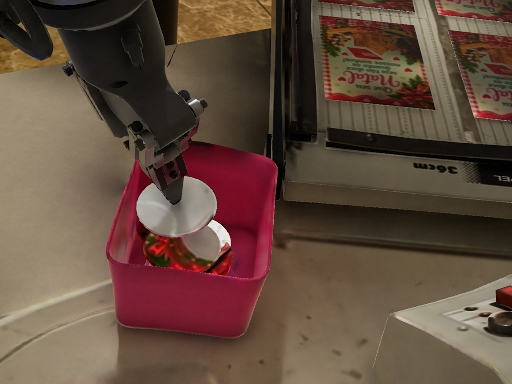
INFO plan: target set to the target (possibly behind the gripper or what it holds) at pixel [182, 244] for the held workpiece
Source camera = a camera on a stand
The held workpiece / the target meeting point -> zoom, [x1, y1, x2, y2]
[70, 140, 240, 310]
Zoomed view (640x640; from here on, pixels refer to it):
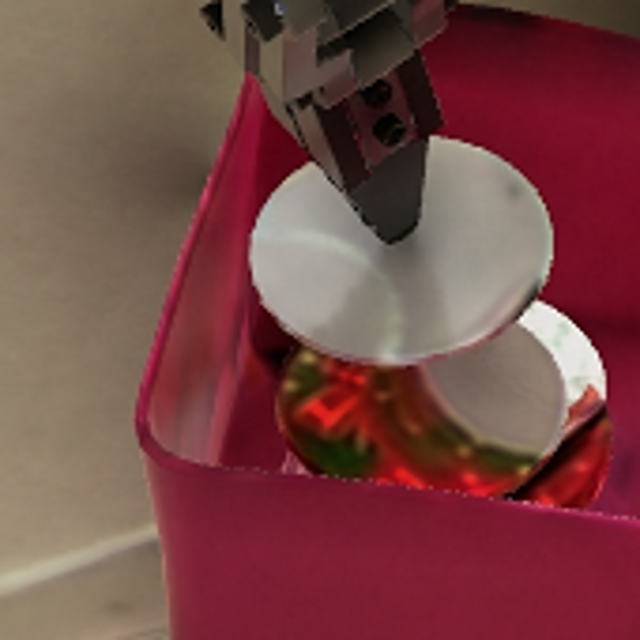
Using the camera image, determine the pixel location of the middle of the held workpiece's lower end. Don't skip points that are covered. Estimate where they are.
(402, 251)
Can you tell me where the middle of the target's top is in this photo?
(422, 392)
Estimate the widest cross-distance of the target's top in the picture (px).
293
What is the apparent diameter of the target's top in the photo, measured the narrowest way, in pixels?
206
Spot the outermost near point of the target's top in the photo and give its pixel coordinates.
(416, 501)
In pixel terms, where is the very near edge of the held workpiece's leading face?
(396, 367)
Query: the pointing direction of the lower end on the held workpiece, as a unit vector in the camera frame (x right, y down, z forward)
[-0.01, 0.68, 0.73]
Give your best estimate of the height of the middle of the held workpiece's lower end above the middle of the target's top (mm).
30.0
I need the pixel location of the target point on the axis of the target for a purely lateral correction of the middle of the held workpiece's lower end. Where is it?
(429, 271)
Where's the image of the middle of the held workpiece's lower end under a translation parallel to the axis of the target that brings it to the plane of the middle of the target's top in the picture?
(395, 372)
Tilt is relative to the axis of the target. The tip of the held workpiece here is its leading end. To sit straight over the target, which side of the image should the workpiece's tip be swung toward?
Left
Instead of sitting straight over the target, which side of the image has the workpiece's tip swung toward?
Right
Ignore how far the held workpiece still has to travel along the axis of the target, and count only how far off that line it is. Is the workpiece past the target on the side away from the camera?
Yes
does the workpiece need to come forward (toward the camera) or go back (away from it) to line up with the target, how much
forward, 4.7 mm
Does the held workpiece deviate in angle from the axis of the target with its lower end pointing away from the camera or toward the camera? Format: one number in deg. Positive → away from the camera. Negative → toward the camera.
6
